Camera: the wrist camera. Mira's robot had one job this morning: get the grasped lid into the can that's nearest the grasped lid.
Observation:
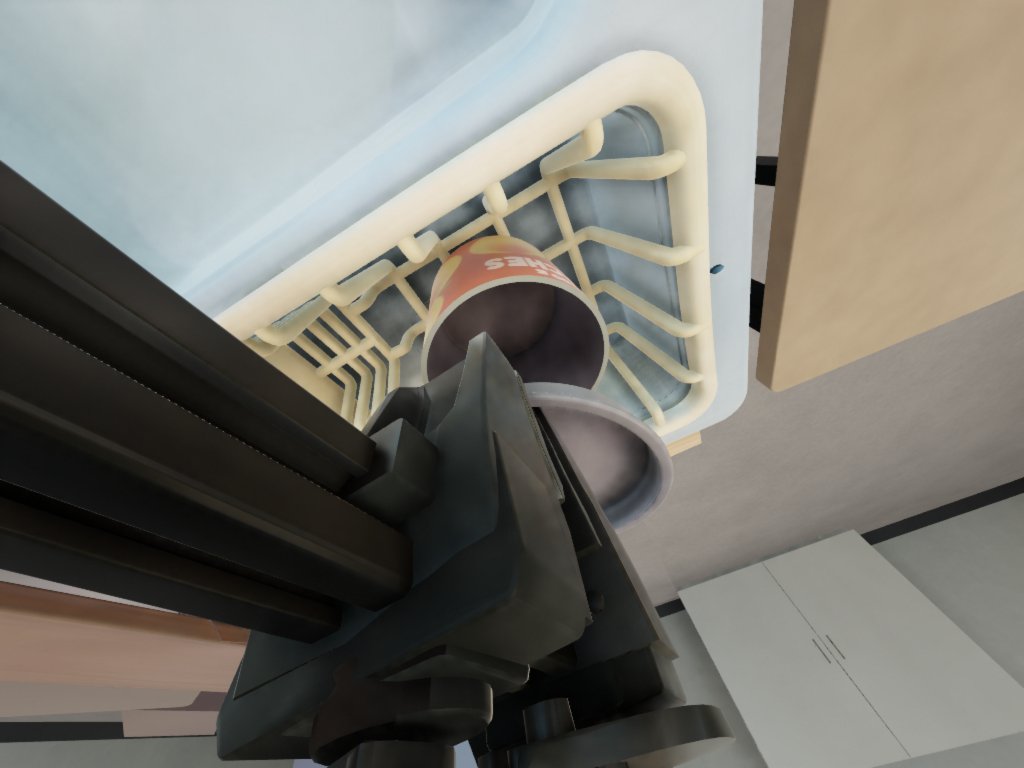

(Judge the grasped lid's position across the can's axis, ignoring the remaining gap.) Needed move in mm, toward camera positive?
11.9 mm
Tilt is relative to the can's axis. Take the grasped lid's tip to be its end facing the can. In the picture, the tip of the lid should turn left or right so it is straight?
left
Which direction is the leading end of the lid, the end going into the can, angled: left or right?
right
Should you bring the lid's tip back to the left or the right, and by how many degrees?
The left, 14°
